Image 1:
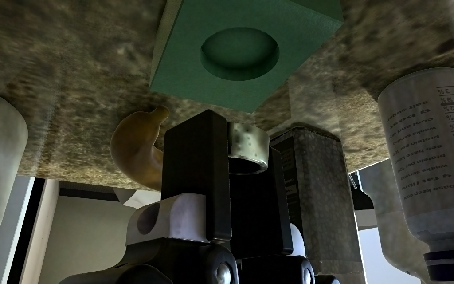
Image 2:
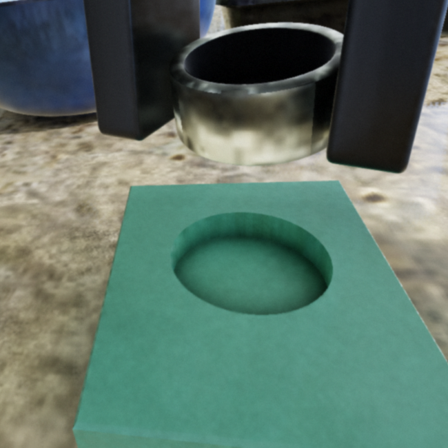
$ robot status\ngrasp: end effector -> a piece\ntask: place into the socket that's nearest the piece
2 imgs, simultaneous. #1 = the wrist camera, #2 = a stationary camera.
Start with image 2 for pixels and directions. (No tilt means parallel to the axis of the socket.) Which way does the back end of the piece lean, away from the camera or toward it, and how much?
Toward the camera, 8 degrees.
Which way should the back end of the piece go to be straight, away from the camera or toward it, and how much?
Away from the camera, 8 degrees.
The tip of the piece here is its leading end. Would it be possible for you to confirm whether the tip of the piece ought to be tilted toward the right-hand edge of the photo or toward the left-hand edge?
It ought to be tilted toward the left-hand edge.
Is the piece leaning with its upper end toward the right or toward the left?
Its upper end is leaning toward the left.
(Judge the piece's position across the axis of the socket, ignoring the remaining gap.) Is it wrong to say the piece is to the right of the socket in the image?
No
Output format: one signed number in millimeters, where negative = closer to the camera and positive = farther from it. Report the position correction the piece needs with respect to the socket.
5
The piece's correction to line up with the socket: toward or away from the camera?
Away
